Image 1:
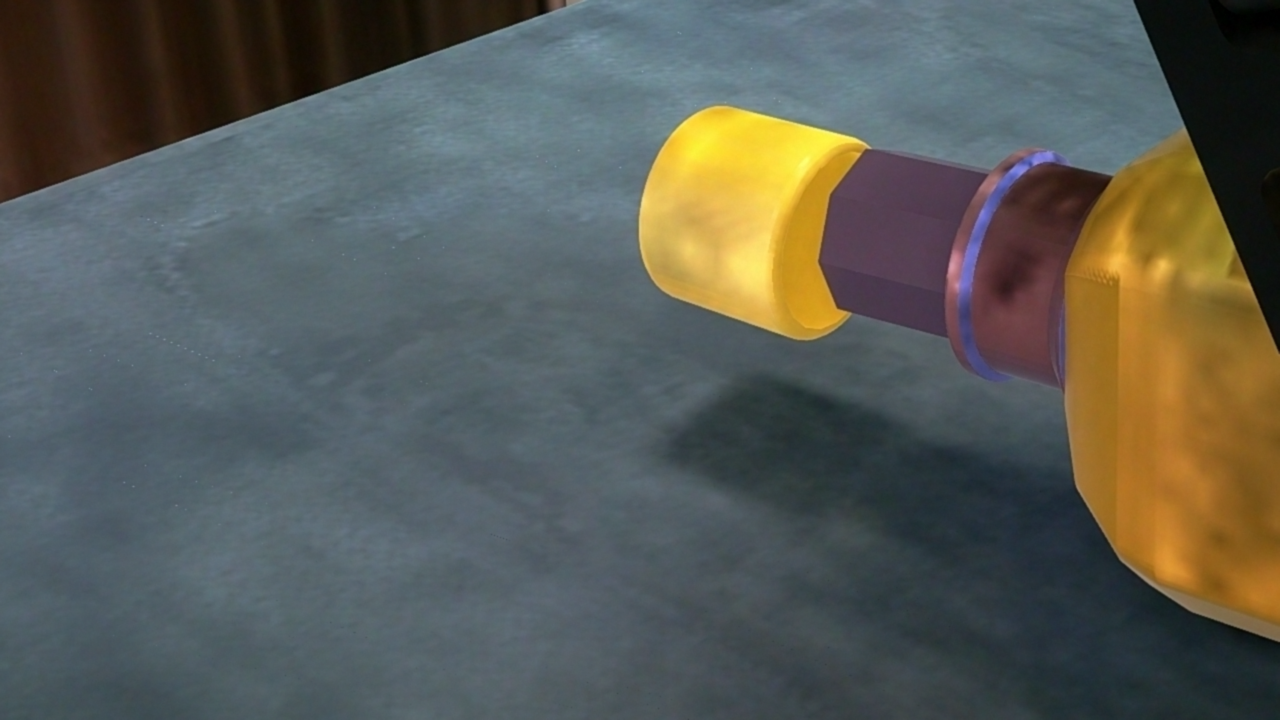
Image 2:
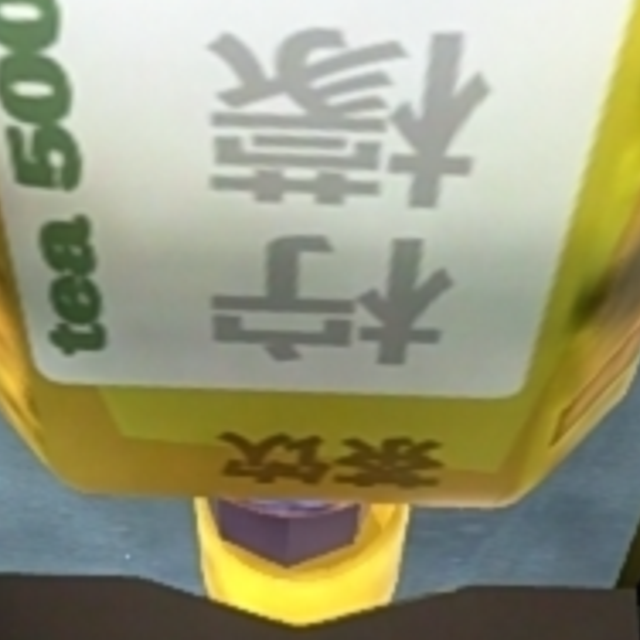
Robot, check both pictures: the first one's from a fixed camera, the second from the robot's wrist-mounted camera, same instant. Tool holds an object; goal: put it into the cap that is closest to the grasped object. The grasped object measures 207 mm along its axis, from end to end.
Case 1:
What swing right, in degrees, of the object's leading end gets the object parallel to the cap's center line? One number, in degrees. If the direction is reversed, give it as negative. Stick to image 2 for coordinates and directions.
1
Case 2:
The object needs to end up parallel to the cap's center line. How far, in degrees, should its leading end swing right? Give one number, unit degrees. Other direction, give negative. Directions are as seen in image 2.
1
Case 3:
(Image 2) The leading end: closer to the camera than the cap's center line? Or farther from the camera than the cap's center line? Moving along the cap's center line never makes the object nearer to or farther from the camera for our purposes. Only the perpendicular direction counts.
closer
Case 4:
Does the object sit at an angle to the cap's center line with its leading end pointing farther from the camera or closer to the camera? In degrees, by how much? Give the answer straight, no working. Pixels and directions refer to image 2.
2 degrees farther
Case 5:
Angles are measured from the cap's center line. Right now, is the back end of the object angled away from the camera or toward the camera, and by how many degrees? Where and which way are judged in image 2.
Toward the camera, 2 degrees
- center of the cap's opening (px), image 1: (835, 241)
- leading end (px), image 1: (869, 229)
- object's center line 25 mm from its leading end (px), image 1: (1022, 268)
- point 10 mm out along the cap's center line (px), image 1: (894, 259)
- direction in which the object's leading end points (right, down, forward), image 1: [-0.76, -0.24, 0.61]
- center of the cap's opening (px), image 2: (303, 478)
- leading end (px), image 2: (289, 477)
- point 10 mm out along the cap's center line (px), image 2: (304, 440)
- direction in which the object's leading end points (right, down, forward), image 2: [-0.03, 0.69, 0.72]
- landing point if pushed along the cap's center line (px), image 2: (289, 494)
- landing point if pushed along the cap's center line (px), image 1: (842, 221)
